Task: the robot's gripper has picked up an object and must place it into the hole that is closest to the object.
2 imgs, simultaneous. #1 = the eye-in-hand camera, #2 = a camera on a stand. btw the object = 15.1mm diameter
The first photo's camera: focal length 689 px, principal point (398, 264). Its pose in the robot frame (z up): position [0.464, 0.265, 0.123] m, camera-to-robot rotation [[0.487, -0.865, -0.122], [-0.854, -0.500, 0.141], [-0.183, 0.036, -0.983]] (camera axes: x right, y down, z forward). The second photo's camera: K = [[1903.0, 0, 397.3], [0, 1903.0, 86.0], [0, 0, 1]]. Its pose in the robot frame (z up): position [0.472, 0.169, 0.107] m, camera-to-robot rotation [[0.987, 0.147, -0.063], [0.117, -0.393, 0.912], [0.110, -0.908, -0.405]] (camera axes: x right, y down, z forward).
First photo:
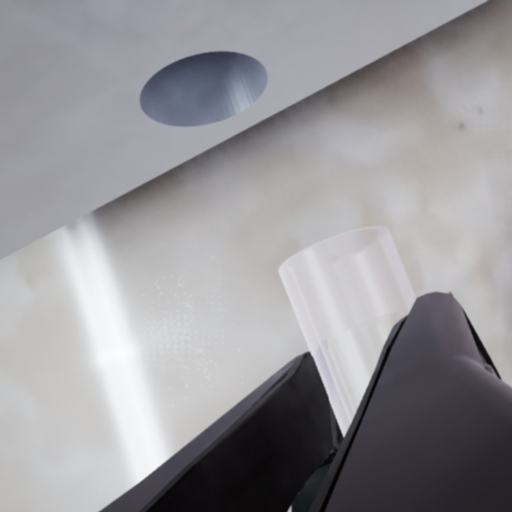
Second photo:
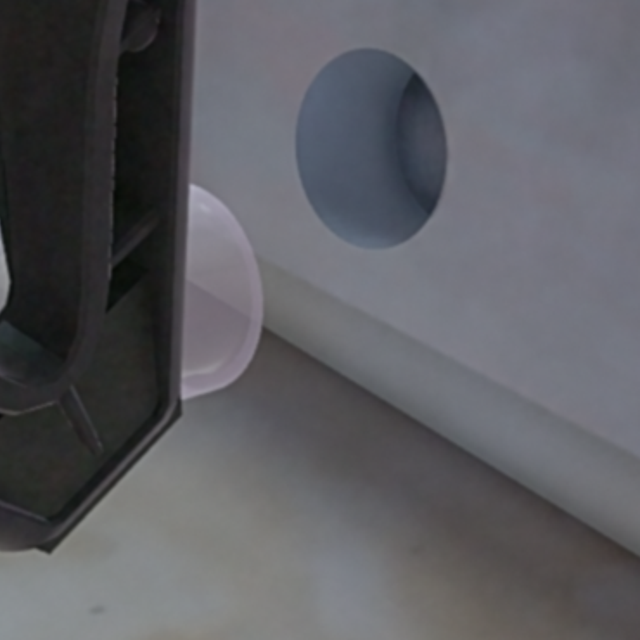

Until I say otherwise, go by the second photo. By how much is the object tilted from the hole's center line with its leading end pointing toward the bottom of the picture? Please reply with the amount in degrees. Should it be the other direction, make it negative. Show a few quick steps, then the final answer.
Leading end at (189, 286)
10 mm back along its center line: (80, 314)
If it were straight, that would be at (81, 304)
The difference has a component of 9.9 px toward the bottom of the picture
At about 14.85 px/mm, that's 9.9 / 14.85 = 0.7 mm
Its back end leans asin(0.7 / 10) = 4° that way, so its leading end points toward the top of the picture
=> -4

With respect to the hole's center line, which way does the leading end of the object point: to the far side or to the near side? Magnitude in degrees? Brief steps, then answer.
Leading end at (189, 286)
10 mm back along its center line: (80, 314)
If it were straight, that would be at (81, 304)
The difference has a component of 3.2 px to the far side
At about 9.55 px/mm, that's 3.2 / 9.55 = 0.3 mm
Its back end leans asin(0.3 / 10) = 2° that way, so its leading end points to the near side
=> near side, 2°

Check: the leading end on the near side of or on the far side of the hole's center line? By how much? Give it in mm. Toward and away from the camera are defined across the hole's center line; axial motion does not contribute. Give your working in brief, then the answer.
The second photo: leading end at (189, 286), hole at (368, 149)
The first photo: leading end at (333, 250), hole at (205, 91)
Let g be the gap along the axis, d the offset away from the second photo's camera, and s the offset downward in the second photo
s ≈ 8.6 mm
In the second photo it looks 13.7 mm out along the axis: 0.66 g + 0.75 d - 0.03 s = 13.7
In the first photo it looks 9.0 mm across the axis (right is positive): -0.64 d + 0.77 s = 9.0
Solving: g = 25.4 mm, d = -3.7 mm
=> near side, 3.7 mm

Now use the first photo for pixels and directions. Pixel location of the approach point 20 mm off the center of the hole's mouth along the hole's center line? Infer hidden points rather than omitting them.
(251, 227)

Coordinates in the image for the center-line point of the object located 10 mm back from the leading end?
(362, 322)

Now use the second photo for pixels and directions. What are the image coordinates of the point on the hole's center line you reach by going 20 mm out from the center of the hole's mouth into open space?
(193, 167)

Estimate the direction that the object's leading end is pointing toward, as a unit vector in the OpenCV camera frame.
[0.66, -0.11, 0.74]

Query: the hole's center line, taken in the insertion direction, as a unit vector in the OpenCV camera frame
[0.65, -0.04, 0.76]

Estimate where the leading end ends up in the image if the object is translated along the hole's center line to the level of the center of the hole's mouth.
(416, 248)

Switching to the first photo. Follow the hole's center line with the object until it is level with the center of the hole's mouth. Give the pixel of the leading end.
(273, 84)
